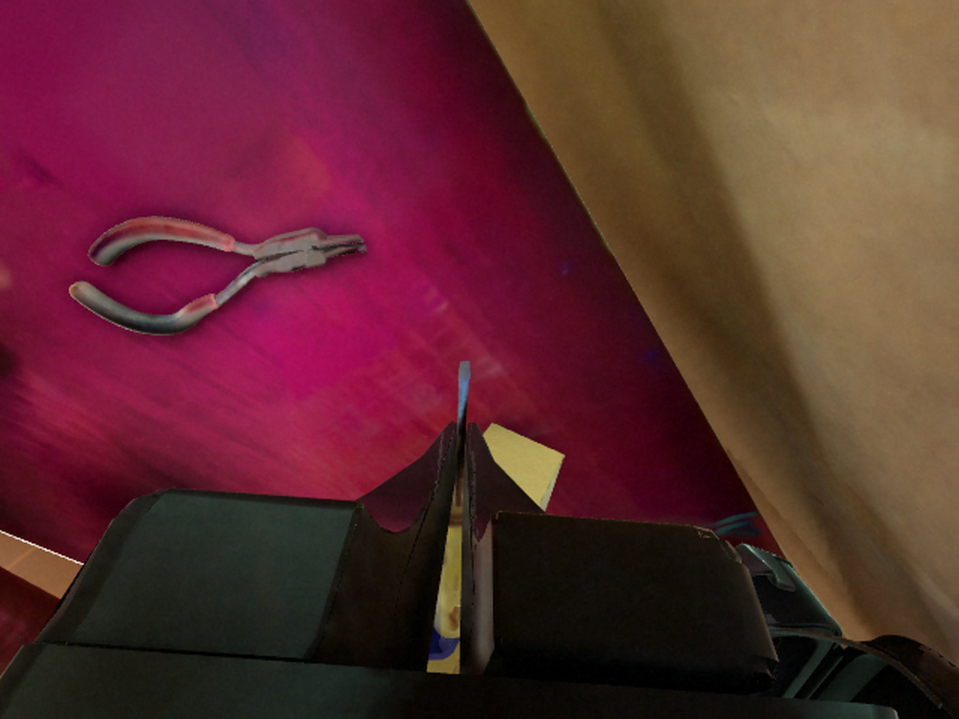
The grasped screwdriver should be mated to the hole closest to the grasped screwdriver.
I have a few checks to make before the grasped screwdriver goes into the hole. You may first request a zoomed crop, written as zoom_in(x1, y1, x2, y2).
zoom_in(350, 479, 590, 719)
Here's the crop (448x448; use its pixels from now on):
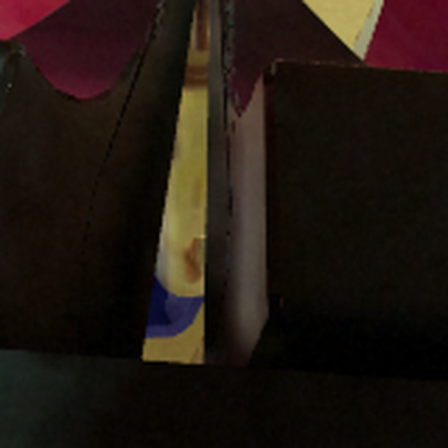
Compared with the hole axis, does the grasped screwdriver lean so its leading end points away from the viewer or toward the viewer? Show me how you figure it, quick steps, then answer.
If it were straight, the grasped screwdriver would be seen about 28° from end-on
It's seen about 32° from end-on
Its back end leans 32 - 28 = 4° away from the viewer, so its leading end points toward the viewer
Final answer: Toward
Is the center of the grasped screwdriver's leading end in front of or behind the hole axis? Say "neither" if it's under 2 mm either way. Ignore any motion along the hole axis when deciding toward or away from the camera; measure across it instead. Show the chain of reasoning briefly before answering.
Leading end at x=189, y=261, hole at x=147, y=269
Gap along the axis ≈ 1.7 mm
Pushed straight in, it lands at x=188, y=265
Its miss has a component of 11.7 px away from the viewer
Scale that way ≈ 4.56 px/mm
Offset = 11.7 / 4.56 = 2.6 mm
Final answer: Behind
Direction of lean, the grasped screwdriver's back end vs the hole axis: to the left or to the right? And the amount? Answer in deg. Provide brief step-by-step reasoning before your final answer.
Leading end at x=189, y=261
50 mm back along its center line: x=196, y=107
If it were straight, that would be at x=219, y=124
The difference has a component of 25.5 px to the left
At about 5.13 px/mm, that's 25.5 / 5.13 = 5.0 mm
Its back end leans asin(5.0 / 50) = 6° that way, so its leading end points to the right
Final answer: 6° left
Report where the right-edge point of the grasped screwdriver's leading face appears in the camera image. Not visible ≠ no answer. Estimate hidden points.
x=227, y=267
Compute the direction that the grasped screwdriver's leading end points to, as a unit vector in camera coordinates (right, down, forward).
[-0.06, 0.88, 0.48]
